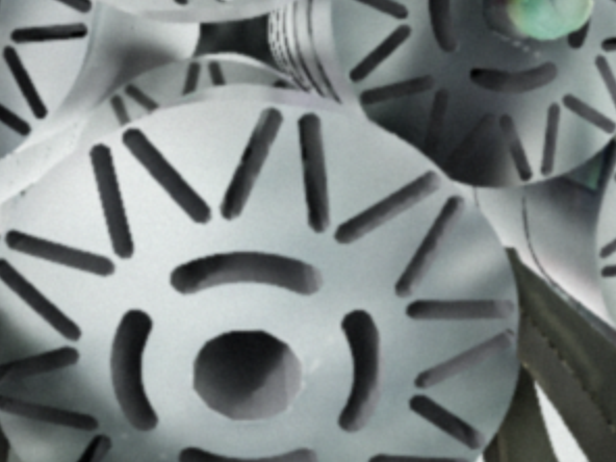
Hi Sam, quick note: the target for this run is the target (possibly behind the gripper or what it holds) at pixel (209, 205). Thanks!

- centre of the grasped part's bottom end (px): [251, 277]
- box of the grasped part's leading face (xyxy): [60, 84, 443, 437]
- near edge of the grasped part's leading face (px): [276, 85]
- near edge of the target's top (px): [228, 58]
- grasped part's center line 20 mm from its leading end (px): [249, 318]
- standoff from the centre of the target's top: 41.9 mm
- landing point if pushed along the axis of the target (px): [251, 219]
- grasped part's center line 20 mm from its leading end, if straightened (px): [251, 320]
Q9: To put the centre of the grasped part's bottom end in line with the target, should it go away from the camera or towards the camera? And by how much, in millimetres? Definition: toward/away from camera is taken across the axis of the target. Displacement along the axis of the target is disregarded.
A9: 2.3 mm towards
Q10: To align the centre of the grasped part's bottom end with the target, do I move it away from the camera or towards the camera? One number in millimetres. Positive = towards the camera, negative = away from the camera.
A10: +2.3
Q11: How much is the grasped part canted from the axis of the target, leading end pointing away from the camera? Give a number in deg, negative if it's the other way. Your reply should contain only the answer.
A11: +1
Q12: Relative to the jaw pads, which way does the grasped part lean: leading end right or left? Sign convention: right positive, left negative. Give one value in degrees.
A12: +1
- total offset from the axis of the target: 11.1 mm
